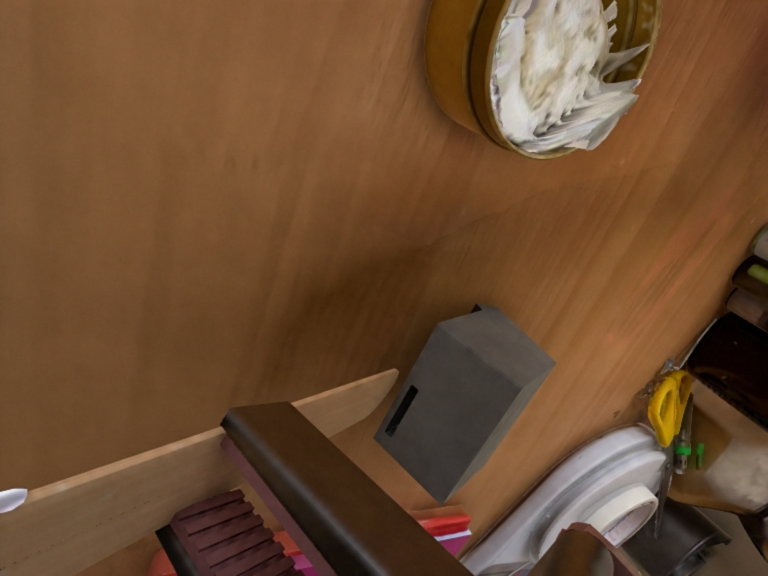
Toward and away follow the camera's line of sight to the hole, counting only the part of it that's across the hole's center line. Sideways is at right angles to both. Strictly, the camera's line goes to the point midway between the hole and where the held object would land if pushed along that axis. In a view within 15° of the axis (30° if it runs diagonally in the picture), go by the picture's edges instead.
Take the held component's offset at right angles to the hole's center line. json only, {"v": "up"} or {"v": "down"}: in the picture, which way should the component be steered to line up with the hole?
{"v": "down"}
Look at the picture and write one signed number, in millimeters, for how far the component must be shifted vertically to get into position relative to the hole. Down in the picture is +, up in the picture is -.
+10.9 mm
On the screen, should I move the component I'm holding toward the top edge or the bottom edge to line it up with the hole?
bottom
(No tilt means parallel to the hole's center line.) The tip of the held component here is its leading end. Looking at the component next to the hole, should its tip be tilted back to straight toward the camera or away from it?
Its tip should be tilted back toward the camera.
